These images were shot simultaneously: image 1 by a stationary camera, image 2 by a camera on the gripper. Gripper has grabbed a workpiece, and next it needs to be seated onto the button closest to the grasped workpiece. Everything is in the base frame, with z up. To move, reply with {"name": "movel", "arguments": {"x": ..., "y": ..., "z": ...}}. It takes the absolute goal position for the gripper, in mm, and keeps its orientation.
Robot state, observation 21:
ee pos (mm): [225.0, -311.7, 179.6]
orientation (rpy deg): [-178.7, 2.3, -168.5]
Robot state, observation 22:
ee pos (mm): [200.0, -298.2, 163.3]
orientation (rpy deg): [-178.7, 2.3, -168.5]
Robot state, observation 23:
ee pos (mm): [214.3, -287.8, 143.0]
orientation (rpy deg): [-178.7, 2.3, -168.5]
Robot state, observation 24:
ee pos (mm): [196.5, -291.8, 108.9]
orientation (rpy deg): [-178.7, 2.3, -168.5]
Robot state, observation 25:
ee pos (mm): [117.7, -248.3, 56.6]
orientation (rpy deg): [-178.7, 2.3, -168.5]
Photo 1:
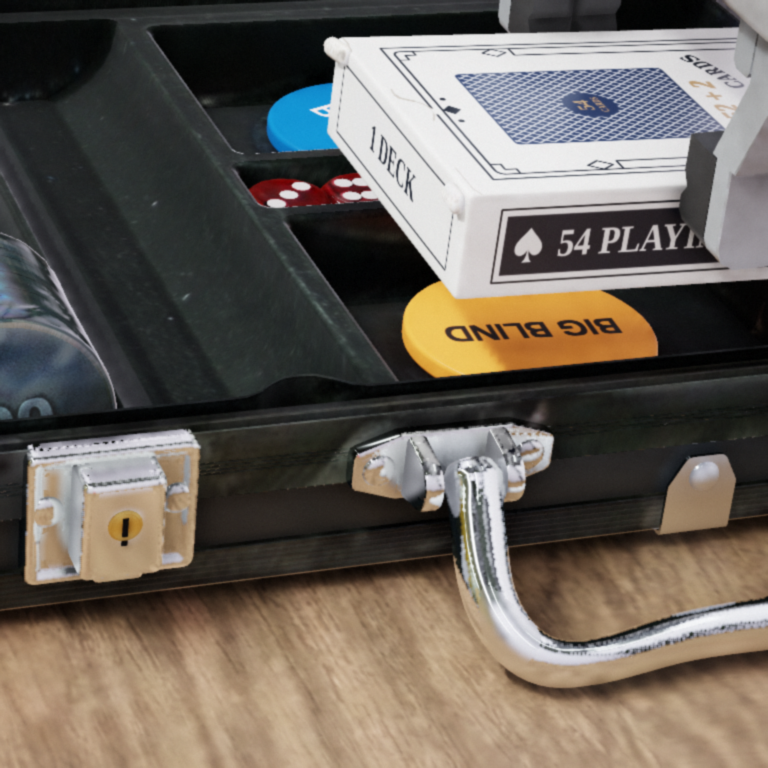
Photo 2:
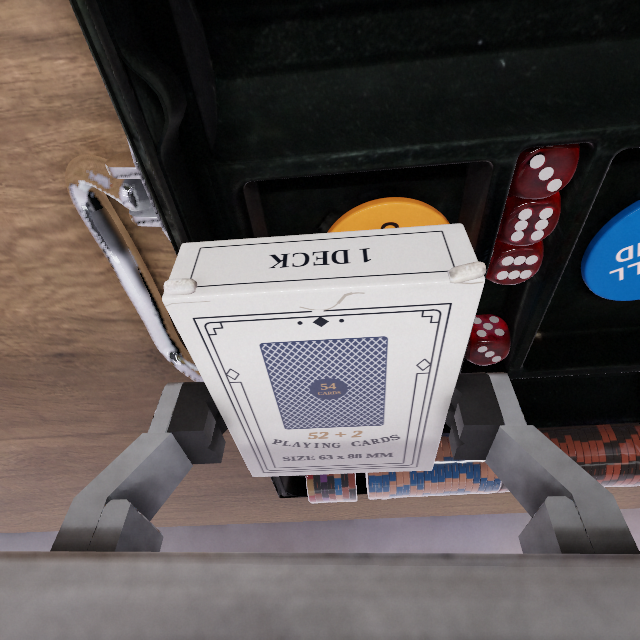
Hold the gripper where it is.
{"name": "movel", "arguments": {"x": 117.7, "y": -248.3, "z": 56.6}}

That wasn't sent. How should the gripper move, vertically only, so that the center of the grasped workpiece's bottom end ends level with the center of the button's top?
{"name": "movel", "arguments": {"x": 117.7, "y": -248.3, "z": 20.0}}

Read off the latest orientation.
[-178.7, 2.3, -168.5]
